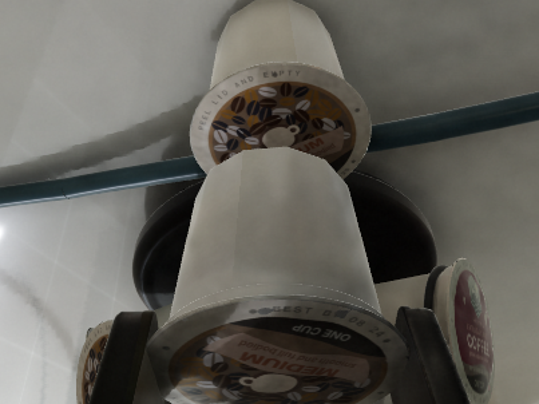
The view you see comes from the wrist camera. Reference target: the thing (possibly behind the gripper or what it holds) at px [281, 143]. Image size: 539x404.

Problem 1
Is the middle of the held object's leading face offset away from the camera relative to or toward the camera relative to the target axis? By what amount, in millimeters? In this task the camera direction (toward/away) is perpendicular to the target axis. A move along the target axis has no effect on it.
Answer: Toward, 4 mm
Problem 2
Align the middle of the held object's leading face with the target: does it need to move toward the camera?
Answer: No
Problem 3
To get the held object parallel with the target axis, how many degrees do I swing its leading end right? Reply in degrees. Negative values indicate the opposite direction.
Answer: -1
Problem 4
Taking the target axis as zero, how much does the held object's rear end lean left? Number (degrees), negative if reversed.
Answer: 1
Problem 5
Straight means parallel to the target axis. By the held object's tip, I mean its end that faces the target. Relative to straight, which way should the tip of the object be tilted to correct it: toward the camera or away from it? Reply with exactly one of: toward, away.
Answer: toward
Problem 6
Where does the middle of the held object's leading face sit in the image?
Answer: x=273, y=203
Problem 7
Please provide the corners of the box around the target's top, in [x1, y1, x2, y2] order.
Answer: [190, 66, 371, 203]
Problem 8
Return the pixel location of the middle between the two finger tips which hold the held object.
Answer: x=274, y=332
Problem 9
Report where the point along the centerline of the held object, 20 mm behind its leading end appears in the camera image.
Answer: x=274, y=268
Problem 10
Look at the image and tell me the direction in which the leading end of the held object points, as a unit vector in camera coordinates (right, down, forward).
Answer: [-0.02, -0.75, 0.66]
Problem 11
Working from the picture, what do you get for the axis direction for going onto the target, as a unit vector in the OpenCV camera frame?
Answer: [-0.05, -0.78, 0.63]
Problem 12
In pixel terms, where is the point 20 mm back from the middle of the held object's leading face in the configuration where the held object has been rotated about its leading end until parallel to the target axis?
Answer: x=276, y=270
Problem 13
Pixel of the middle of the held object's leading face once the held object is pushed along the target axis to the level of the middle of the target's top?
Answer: x=269, y=132
